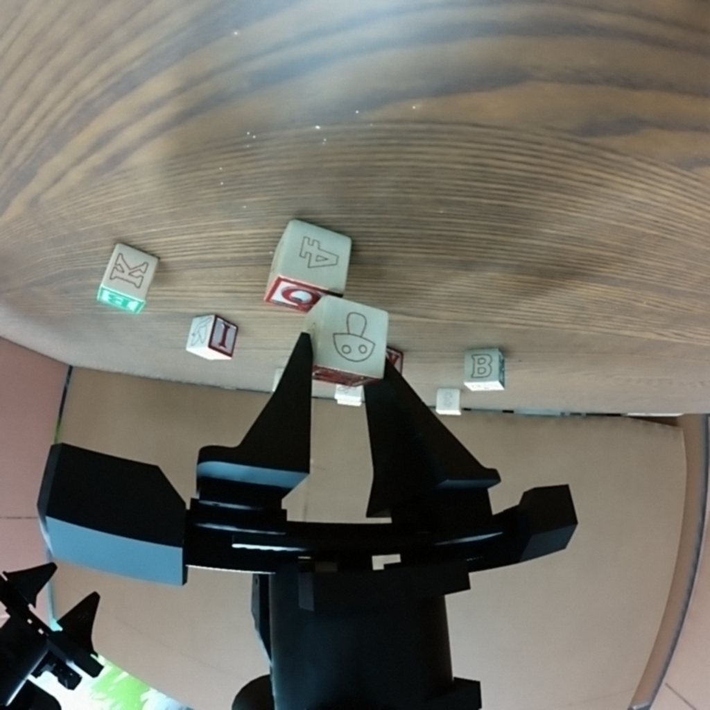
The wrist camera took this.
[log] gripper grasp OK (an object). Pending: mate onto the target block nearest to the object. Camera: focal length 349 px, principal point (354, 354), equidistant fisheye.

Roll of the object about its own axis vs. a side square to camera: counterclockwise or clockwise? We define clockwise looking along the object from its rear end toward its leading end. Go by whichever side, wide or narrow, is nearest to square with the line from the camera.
clockwise

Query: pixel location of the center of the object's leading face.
(345, 313)

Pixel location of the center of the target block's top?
(301, 298)

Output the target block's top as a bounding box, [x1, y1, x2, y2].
[262, 275, 345, 316]

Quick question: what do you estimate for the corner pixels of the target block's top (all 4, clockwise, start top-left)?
(277, 275), (345, 295), (321, 316), (262, 301)

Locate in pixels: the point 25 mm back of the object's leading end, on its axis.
(338, 367)

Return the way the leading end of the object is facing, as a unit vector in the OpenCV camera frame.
[0.11, -0.96, 0.26]

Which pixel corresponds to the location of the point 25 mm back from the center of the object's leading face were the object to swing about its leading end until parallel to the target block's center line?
(338, 366)

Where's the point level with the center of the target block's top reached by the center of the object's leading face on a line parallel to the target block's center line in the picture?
(346, 306)
